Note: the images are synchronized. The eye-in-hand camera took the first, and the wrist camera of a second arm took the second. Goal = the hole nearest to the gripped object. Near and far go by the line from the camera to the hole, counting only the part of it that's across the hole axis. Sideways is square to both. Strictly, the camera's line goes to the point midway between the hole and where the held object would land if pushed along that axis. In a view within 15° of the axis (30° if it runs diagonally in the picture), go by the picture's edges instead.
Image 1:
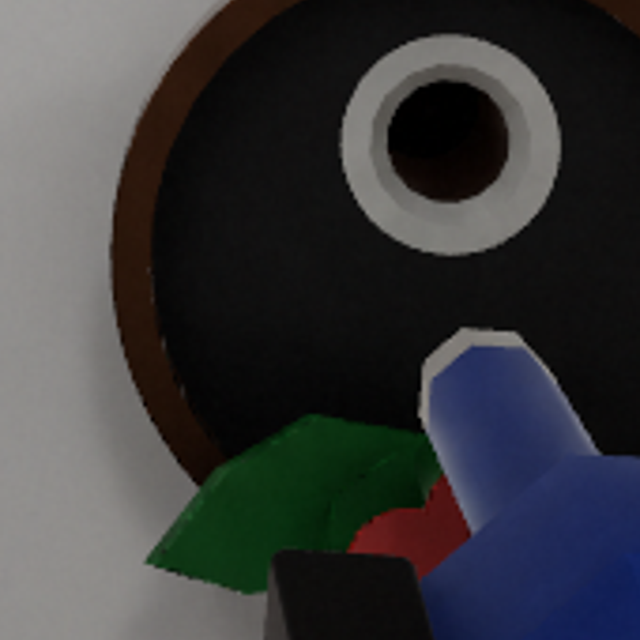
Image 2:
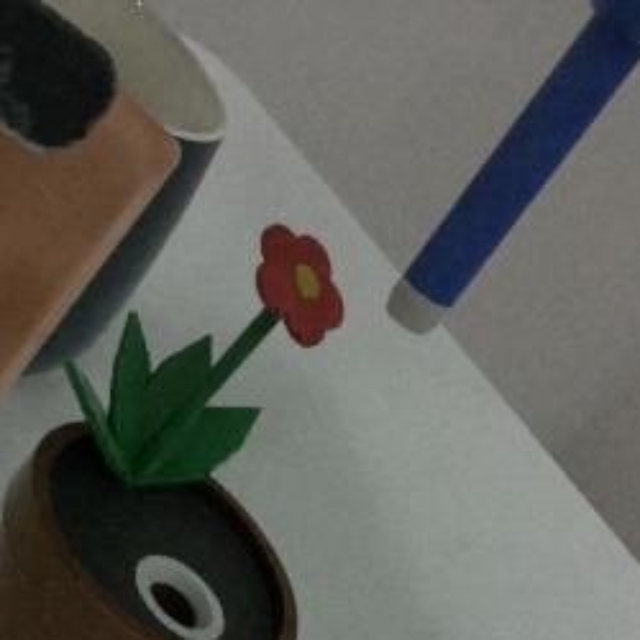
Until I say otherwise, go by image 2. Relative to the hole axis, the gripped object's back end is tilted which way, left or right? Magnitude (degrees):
left, 7 deg
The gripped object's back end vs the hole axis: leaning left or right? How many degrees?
left, 7 deg
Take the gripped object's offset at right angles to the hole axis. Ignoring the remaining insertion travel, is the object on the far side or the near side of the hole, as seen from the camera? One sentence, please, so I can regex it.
It is on the far side.
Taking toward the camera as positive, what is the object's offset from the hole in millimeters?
-8.1 mm
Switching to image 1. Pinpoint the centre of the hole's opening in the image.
(450, 145)
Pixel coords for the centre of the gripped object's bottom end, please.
(478, 382)
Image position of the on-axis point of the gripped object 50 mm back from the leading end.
(604, 623)
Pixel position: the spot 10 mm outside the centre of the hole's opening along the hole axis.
(459, 158)
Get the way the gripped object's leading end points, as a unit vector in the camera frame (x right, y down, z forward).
[-0.03, -0.06, 1.00]
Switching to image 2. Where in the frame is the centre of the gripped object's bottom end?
(405, 319)
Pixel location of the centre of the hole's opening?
(180, 597)
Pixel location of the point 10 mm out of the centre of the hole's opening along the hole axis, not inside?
(210, 567)
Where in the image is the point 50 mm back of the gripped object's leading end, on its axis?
(588, 73)
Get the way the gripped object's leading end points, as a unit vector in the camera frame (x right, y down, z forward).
[-0.49, 0.67, 0.55]
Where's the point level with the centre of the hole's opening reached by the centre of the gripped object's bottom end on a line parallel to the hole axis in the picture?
(173, 562)
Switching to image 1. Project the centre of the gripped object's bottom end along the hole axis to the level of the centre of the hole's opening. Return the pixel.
(412, 238)
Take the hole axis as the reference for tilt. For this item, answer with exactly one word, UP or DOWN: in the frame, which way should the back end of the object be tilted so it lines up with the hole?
UP
